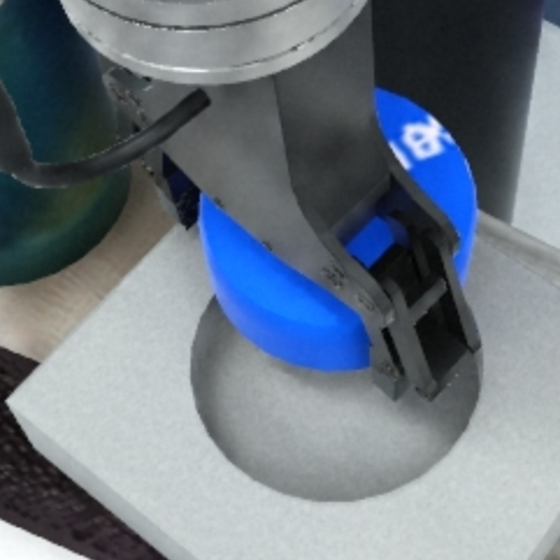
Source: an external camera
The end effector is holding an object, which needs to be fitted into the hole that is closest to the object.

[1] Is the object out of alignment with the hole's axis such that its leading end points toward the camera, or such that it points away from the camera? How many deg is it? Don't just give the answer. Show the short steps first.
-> Leading end at (338,245)
10 mm back along its center line: (336,229)
If it were straight, that would be at (337,227)
The difference has a component of 2.1 px toward the camera
At about 3.2 px/mm, that's 2.1 / 3.2 = 0.7 mm
Its back end leans asin(0.7 / 10) = 4° that way, so its leading end points away from the camera
Final answer: Away, 4 degrees
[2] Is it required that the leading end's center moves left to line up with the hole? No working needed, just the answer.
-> Yes
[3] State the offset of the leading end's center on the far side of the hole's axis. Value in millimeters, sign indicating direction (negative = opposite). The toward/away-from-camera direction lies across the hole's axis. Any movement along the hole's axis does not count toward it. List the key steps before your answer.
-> Leading end at (338,245), hole at (336,358)
Gap along the axis ≈ 3.6 mm
Pushed straight in, it lands at (338,251)
Its miss has a component of 106.3 px away from the camera
Scale that way ≈ 3.3 px/mm
Offset = 106.3 / 3.3 = 32.2 mm
Final answer: 32.2
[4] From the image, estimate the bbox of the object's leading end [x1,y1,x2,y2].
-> [207, 131, 469, 370]
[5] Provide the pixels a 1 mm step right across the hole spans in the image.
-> 3.8
